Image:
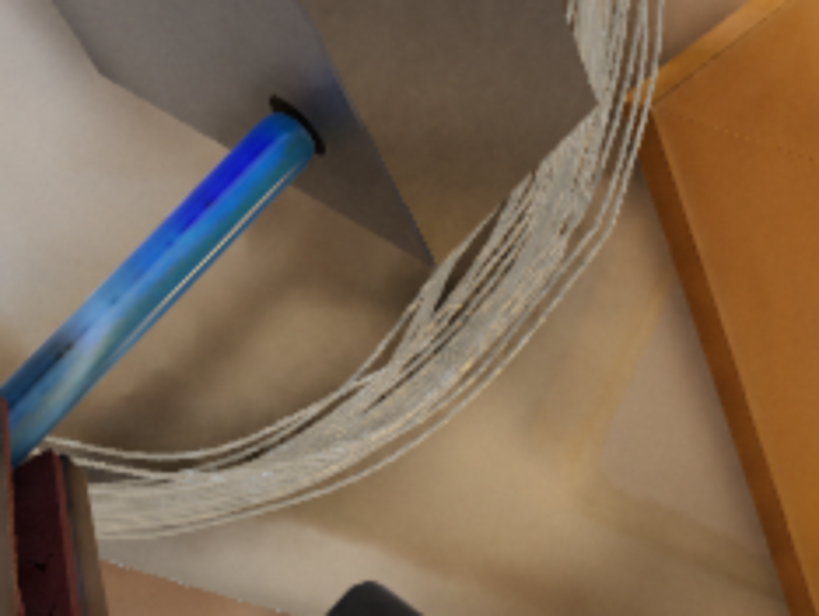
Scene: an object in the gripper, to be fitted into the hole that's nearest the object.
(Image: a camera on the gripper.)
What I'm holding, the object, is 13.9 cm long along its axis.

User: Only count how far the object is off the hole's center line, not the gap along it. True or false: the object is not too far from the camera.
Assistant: True
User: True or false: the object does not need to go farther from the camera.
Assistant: False
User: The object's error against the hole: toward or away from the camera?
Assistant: Toward
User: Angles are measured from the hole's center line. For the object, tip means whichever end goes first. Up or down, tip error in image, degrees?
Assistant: Up 2°
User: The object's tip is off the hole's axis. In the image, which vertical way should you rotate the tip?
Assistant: Down
